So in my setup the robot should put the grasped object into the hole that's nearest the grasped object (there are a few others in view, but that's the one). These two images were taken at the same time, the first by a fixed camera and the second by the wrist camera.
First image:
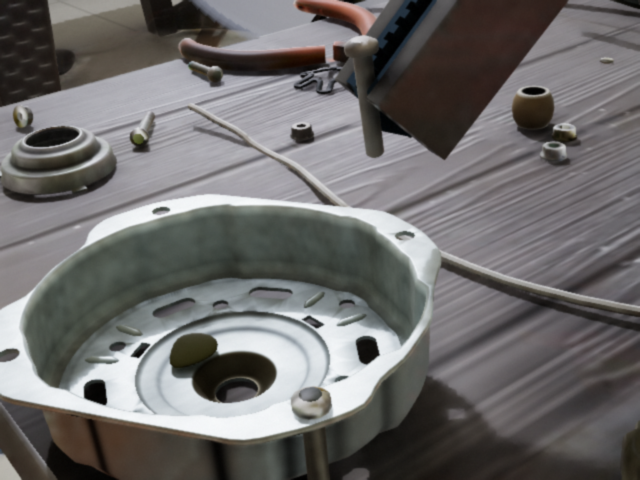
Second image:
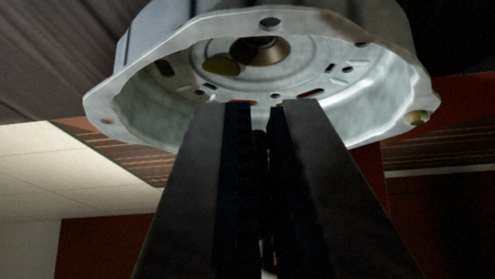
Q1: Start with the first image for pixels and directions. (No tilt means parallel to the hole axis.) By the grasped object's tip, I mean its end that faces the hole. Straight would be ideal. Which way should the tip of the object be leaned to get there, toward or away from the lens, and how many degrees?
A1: Toward the lens, 4°
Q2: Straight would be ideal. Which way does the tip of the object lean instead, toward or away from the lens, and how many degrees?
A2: Away from the lens, 4°
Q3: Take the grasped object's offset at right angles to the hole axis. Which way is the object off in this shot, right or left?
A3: It's off to the left.
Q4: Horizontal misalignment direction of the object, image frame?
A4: left
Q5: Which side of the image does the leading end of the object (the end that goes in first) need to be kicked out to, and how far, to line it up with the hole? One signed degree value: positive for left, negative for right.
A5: 4°
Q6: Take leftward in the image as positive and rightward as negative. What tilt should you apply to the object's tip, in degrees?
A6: 4°
